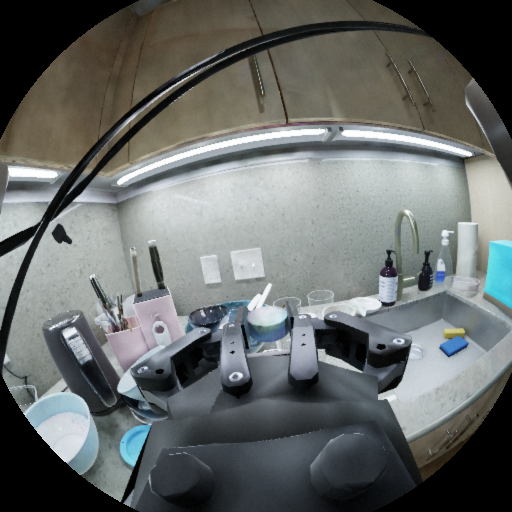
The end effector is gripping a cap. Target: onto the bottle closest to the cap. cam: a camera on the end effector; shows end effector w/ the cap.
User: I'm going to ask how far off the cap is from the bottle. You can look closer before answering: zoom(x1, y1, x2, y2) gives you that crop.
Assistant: zoom(220, 270, 330, 380)
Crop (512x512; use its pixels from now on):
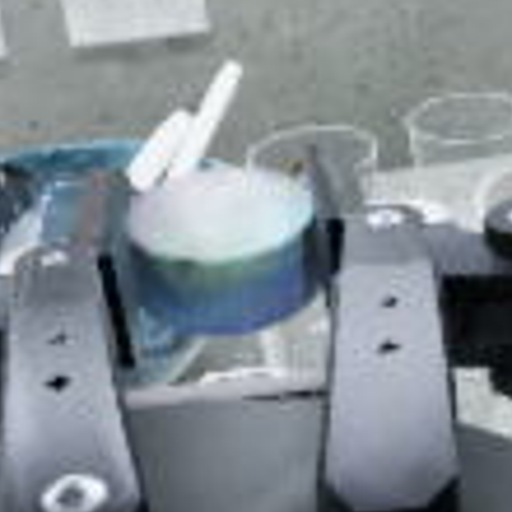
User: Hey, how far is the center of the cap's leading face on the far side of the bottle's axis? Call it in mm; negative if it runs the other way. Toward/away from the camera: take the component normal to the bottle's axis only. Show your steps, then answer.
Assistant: Lower end at (229, 280), bottle at (245, 413)
Gap along the axis ≈ 19.2 mm
Pushed straight on, it lands at (241, 363)
Its miss has a component of 50.4 px away from the camera
Scale that way ≈ 3.32 px/mm
Offset = 50.4 / 3.32 = 15.2 mm
Answer: +15.2
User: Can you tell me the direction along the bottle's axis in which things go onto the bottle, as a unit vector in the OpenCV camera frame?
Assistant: [0.14, 0.98, 0.16]
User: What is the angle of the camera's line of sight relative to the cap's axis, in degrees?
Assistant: 55°
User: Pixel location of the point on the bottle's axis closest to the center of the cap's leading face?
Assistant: (232, 327)
